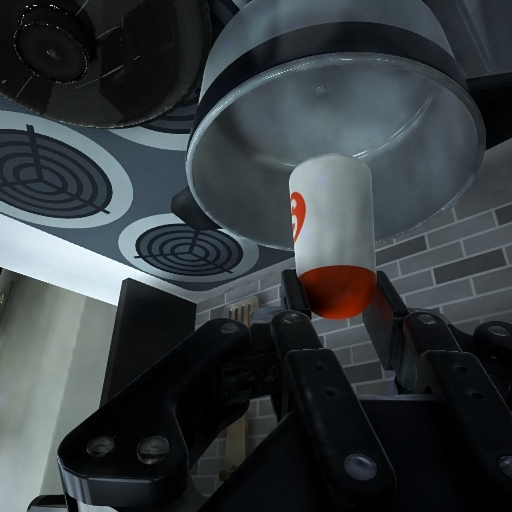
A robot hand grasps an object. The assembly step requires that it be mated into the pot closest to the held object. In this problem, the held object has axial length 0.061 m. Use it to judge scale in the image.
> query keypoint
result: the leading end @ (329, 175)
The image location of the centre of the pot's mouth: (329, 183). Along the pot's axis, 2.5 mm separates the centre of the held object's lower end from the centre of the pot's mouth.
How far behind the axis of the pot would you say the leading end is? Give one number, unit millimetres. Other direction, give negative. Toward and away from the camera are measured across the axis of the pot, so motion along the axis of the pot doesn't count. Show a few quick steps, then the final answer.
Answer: Leading end at (329, 175), pot at (329, 183)
Gap along the axis ≈ 2.5 mm
Pushed straight in, it lands at (328, 170)
Its miss has a component of 13.0 px toward the viewer
Scale that way ≈ 1.48 px/mm
Offset = 13.0 / 1.48 = 8.8 mm
Final answer: -8.8

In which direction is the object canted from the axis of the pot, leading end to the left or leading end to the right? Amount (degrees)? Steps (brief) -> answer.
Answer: Leading end at (329, 175)
50 mm back along its center line: (336, 289)
If it were straight, that would be at (339, 284)
The difference has a component of 2.7 px to the left
At about 2.79 px/mm, that's 2.7 / 2.79 = 1.0 mm
Its rear end leans asin(1.0 / 50) = 1° that way, so its leading end points to the right
Final answer: 1 deg right

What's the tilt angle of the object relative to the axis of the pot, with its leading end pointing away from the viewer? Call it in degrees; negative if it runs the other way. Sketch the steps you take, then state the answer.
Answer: If it were straight, the object would be seen about 51° from end-on
It's seen about 56° from end-on
Its rear end leans 56 - 51 = 5° away from the viewer, so its leading end points toward the viewer
Final answer: -5

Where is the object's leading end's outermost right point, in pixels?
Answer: (369, 171)

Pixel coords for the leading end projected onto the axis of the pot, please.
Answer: (329, 188)
